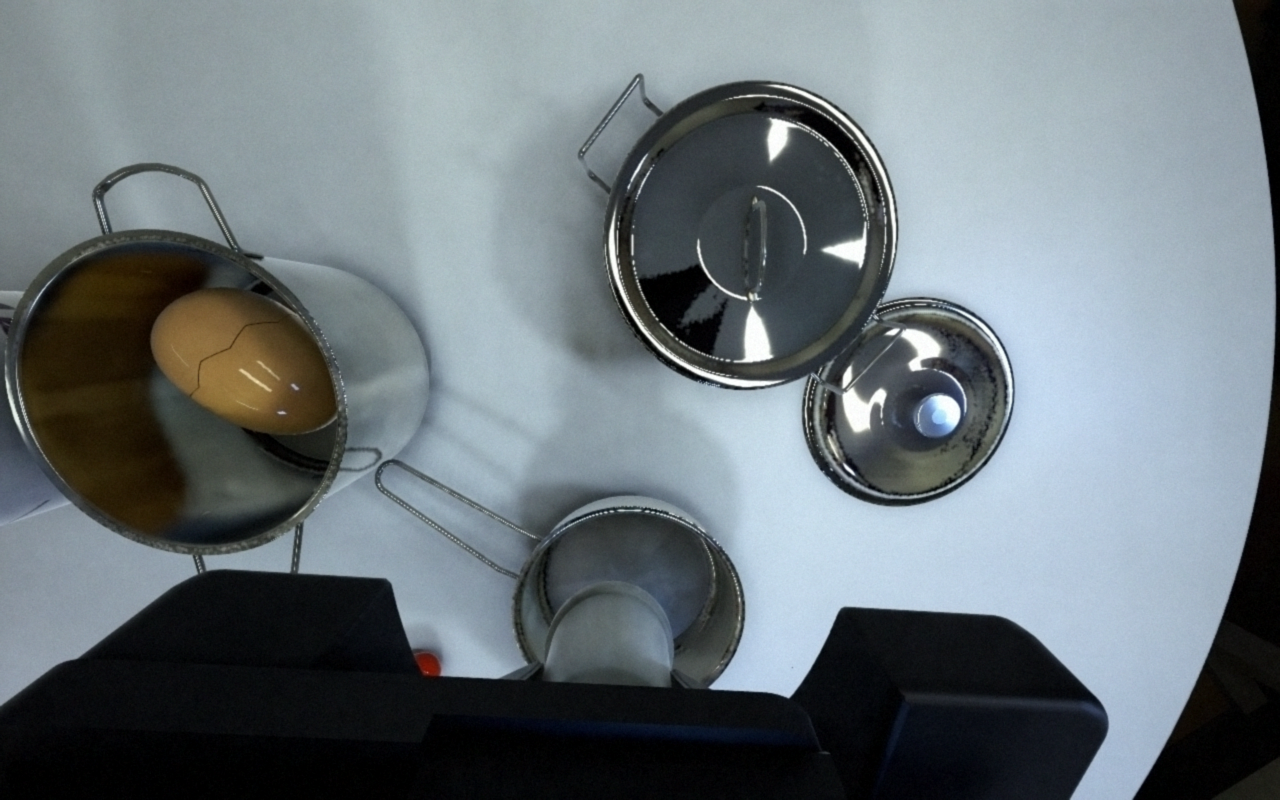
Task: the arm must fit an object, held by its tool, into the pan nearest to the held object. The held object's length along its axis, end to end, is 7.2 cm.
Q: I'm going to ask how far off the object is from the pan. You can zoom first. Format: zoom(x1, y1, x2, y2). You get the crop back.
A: zoom(360, 340, 820, 800)
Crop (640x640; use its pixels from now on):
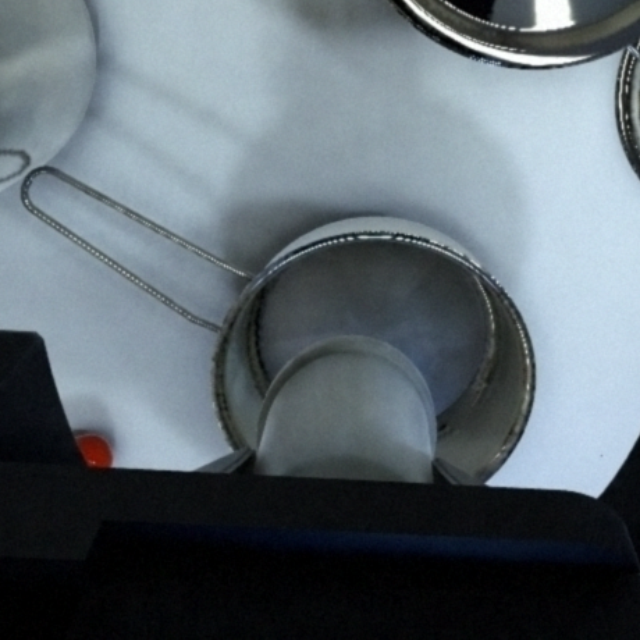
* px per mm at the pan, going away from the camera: 3.0
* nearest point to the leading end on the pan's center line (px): [373, 451]
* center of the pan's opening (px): [374, 384]
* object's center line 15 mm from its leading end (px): [345, 456]
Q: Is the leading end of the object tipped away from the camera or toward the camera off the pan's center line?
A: away
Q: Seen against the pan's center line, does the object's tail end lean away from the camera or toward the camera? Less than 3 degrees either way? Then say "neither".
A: toward
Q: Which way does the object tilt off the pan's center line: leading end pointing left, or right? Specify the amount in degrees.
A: 1 degree left
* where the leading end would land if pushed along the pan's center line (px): [351, 361]
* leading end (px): [347, 425]
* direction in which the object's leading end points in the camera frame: [-0.04, 0.04, 1.00]
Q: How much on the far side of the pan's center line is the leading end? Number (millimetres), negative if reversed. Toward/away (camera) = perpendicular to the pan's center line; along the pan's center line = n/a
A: -7.6
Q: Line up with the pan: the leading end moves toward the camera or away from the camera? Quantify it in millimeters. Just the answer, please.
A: 7.6 mm away
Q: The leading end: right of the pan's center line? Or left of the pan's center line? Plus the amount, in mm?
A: 7.0 mm left
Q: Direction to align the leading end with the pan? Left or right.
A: right
